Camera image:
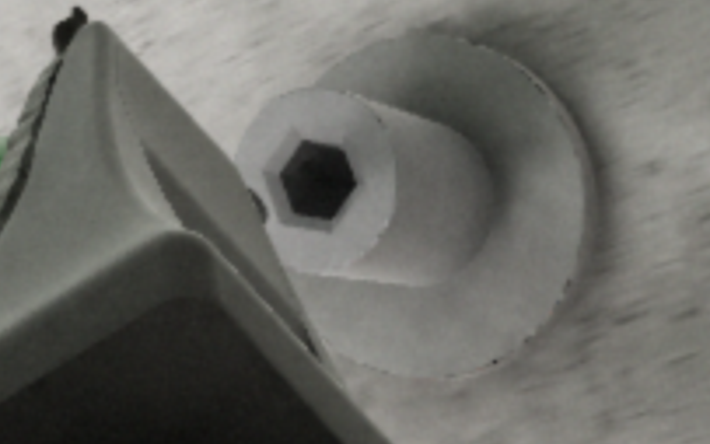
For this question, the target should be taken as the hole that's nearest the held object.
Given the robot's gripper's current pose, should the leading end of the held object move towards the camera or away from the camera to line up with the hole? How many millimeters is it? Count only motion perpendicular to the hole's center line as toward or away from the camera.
Away, 1 mm
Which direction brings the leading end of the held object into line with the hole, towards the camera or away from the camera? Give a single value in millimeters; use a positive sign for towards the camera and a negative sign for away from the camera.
-1
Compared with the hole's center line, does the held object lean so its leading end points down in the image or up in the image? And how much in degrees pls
Can't tell exactly from this view: probably between 23° up and 10° down. I'd look again from closer, or from another side.
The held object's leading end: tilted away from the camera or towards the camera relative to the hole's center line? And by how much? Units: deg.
Unclear from this view: probably between 12° towards and 21° away. A closer look or another angle would help.
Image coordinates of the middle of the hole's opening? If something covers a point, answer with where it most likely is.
x=312, y=178
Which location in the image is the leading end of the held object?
x=255, y=214
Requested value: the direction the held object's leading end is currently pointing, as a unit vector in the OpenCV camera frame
[0.37, 0.17, 0.91]
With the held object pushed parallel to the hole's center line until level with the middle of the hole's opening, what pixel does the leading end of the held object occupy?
x=309, y=223
